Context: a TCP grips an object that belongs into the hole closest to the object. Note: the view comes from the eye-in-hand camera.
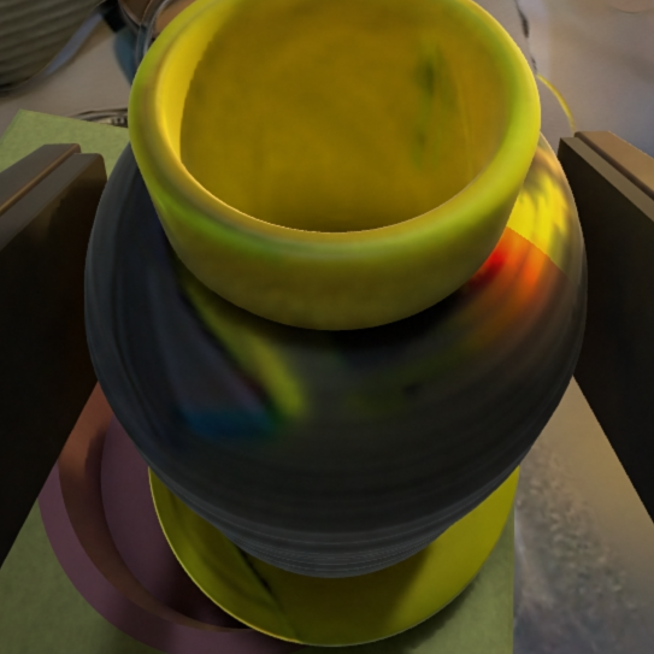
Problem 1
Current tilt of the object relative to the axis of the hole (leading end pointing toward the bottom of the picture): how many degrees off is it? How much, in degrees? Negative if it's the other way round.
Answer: -1

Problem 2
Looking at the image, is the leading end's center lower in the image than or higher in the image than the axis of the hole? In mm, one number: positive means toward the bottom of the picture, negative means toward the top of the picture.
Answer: 3.0

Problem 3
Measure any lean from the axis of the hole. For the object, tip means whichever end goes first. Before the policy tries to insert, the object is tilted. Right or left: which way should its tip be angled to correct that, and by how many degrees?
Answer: Left, 4 degrees

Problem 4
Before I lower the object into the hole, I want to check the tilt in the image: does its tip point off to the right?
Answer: Yes
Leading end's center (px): [335, 418]
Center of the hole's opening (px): [252, 406]
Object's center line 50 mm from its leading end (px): [327, 325]
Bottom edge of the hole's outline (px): [232, 632]
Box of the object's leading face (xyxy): [150, 255, 520, 645]
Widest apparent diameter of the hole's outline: 396 px
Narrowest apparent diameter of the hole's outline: 364 px
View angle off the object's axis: 14 degrees
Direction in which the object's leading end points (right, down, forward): [0.00, 0.56, 0.83]
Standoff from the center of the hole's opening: 3.5 mm
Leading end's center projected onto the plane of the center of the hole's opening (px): [334, 422]
